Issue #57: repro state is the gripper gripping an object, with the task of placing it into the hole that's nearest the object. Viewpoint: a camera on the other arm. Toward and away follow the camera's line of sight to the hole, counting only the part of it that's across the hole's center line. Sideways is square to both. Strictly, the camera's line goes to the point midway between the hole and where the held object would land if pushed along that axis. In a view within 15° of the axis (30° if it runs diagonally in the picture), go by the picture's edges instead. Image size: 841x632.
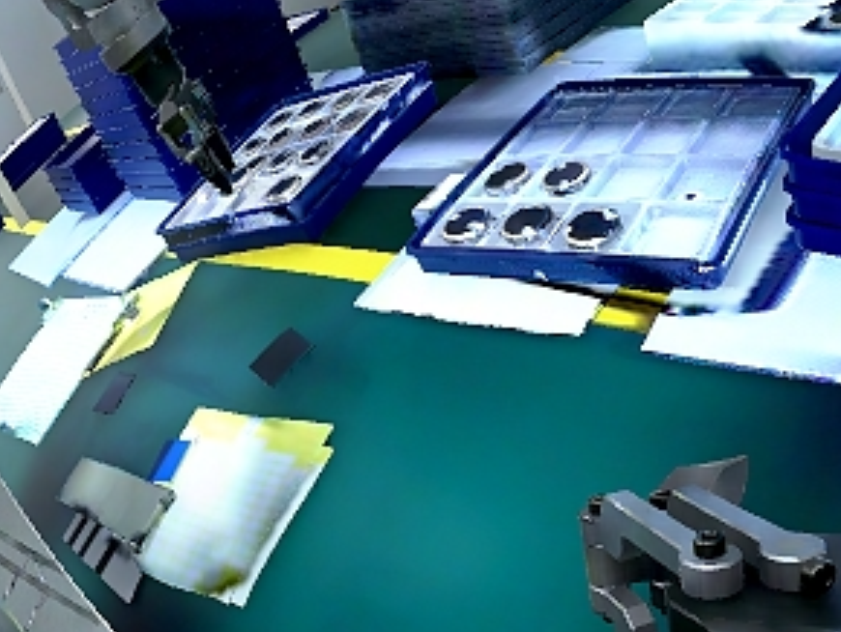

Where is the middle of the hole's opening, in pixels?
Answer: (250, 194)
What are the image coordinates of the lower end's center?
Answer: (236, 187)
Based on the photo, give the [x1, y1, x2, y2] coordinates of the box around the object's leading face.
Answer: [220, 176, 252, 198]
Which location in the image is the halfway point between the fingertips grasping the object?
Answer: (235, 184)
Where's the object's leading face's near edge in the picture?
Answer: (239, 193)
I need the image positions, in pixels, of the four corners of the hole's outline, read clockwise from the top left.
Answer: (251, 181), (281, 175), (250, 208), (221, 214)
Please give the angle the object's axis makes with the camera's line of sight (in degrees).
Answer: 68 degrees
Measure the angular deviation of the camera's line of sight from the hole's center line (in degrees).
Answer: 72 degrees
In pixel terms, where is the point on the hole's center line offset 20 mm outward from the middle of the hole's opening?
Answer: (242, 180)
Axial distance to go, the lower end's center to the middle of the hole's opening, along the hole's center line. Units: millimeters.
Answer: Can't tell exactly at this size: about 0 to 74 mm. A closer look would help.
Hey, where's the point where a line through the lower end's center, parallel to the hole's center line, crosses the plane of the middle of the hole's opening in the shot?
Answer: (243, 199)
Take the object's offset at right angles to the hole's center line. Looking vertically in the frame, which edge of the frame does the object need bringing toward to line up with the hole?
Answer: The top edge
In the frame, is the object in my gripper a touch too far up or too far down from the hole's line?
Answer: down
